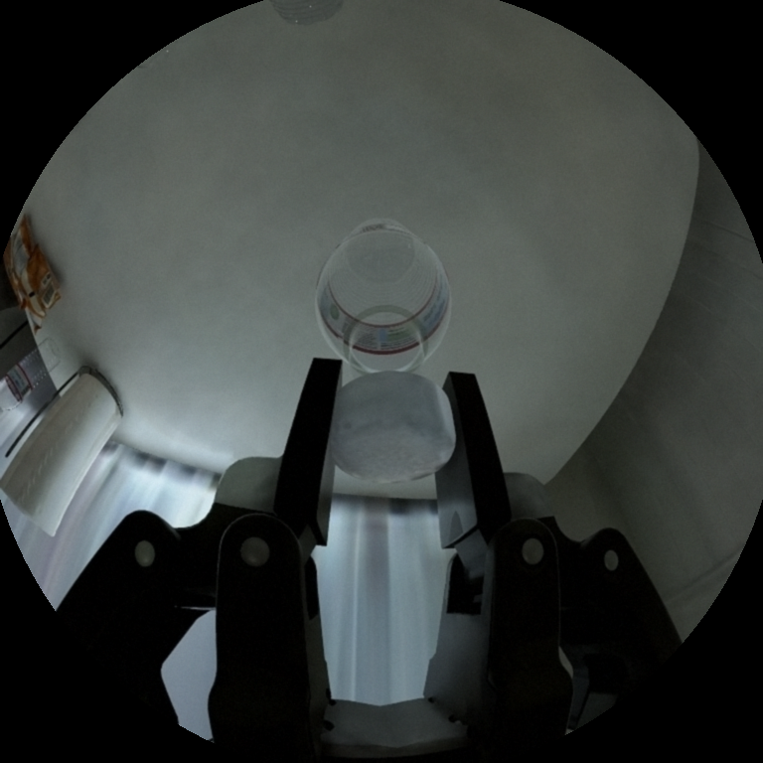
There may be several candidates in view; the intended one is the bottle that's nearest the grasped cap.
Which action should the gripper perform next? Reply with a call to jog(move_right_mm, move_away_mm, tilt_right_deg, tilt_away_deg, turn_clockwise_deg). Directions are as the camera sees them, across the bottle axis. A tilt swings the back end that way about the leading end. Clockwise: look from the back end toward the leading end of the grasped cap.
jog(-0.3, -1.6, 1, -5, 0)
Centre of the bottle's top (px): (386, 363)
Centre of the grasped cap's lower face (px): (390, 415)
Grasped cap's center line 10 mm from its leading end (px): (391, 450)
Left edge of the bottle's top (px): (348, 365)
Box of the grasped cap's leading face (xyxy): [330, 368, 449, 448]
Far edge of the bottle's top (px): (388, 393)
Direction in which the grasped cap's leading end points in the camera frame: [0.00, -0.67, 0.74]
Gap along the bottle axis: 20.2 mm
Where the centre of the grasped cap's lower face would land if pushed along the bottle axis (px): (388, 367)
